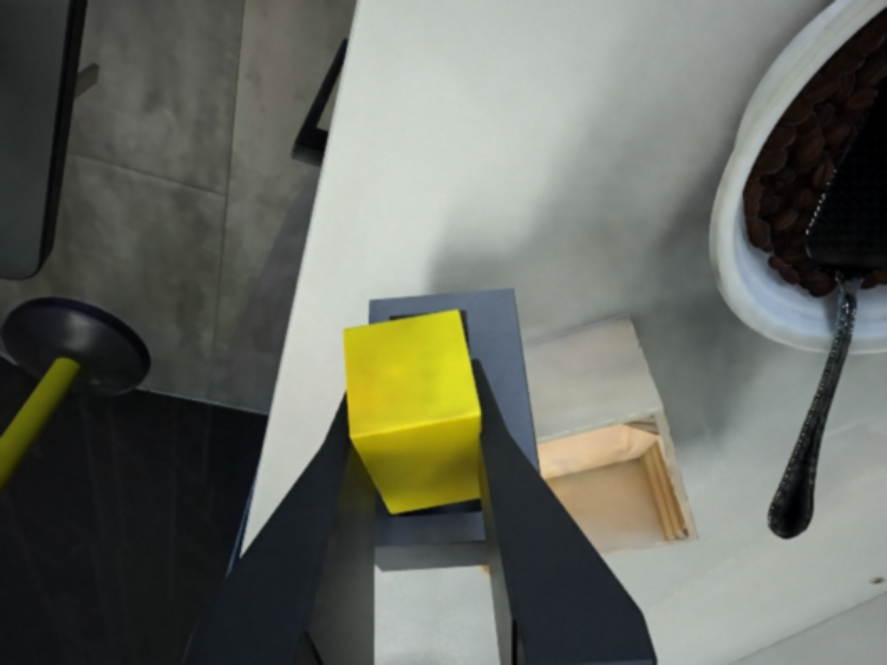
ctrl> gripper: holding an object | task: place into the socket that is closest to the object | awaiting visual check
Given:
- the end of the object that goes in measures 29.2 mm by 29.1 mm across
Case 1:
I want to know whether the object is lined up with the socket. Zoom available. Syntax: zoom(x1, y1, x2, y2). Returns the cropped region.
zoom(300, 320, 580, 600)
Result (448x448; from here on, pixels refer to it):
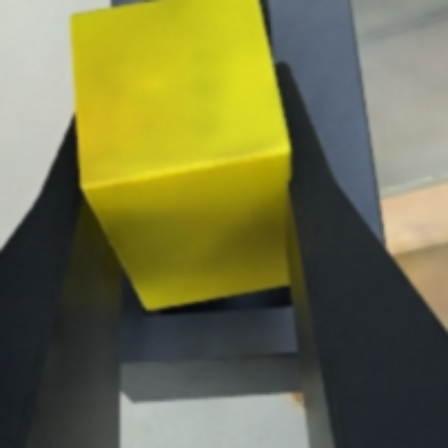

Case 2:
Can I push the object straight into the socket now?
Not yet. Twist the object 6° clockwise, as seen from its back end. Then slide it straight in.

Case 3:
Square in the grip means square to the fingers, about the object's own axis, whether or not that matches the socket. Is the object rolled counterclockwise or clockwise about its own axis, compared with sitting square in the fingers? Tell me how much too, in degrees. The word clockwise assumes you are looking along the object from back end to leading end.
7° counterclockwise
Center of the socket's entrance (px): [214, 237]
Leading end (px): [209, 226]
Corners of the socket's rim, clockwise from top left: [142, 174], [282, 164], [294, 306], [141, 316]
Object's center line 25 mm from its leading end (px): [196, 177]
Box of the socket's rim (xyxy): [141, 164, 294, 316]
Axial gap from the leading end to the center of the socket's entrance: 7 mm
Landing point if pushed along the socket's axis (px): [212, 238]
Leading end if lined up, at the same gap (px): [211, 225]
